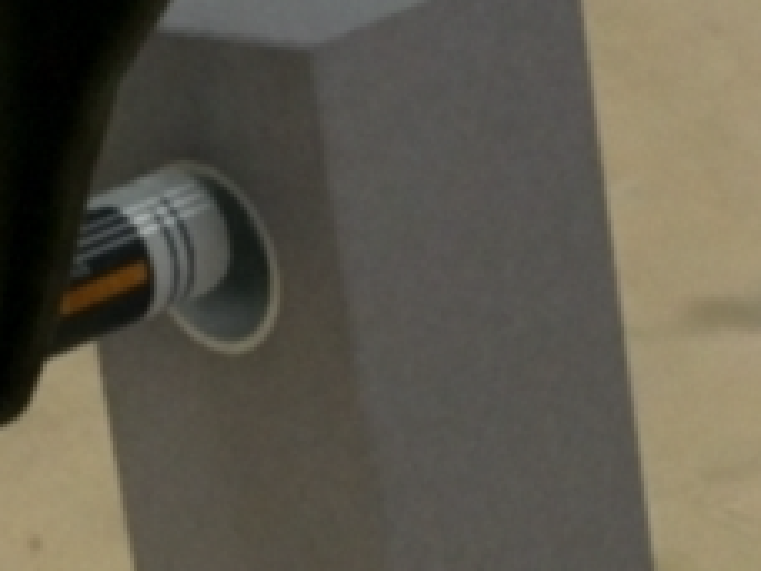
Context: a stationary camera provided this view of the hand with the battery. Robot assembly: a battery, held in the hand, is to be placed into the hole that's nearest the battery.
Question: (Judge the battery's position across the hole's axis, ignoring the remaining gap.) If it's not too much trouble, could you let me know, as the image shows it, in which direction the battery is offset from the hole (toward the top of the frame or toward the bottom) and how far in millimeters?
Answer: Toward the top of the frame, 2.7 mm
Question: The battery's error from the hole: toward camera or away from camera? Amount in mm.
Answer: Toward camera, 1.0 mm.
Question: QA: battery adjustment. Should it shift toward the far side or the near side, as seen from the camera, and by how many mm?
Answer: Far side, 1.0 mm
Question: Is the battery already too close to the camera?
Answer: Yes
